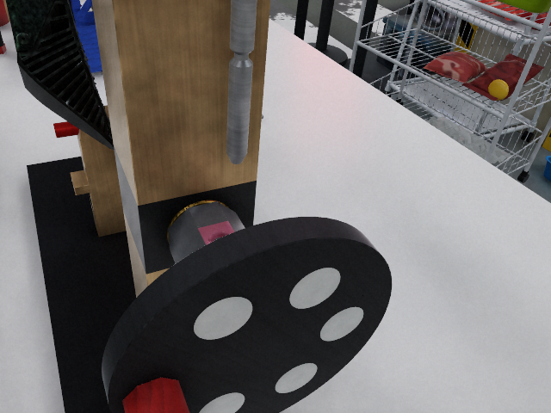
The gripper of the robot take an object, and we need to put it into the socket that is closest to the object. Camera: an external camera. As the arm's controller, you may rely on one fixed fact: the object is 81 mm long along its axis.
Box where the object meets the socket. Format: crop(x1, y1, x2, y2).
crop(120, 40, 360, 280)
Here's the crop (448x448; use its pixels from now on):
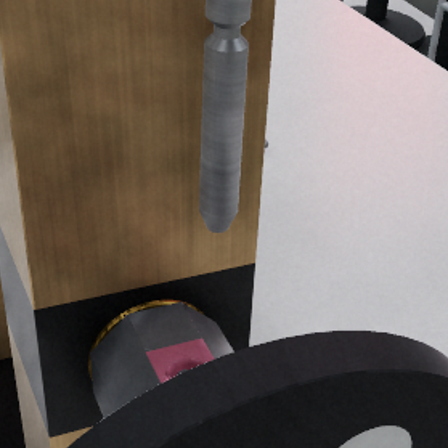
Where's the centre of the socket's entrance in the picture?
[190, 374]
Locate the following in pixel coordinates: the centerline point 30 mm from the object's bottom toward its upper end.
[226, 46]
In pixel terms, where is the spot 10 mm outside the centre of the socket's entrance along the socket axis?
[191, 331]
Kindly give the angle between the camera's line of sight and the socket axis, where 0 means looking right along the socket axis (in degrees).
46 degrees
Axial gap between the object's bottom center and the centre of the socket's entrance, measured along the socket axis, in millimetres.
31.1 mm
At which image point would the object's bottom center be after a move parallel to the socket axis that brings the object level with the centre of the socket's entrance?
[211, 371]
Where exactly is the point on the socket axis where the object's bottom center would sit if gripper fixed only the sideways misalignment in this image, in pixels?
[193, 229]
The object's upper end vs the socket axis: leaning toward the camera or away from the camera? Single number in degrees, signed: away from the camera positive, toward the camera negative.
-1
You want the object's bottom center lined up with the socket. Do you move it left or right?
Left
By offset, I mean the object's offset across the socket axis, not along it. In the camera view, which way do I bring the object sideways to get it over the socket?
To the left
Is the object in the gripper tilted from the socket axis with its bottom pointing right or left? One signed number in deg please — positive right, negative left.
0
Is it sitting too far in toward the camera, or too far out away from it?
Too far out away from it
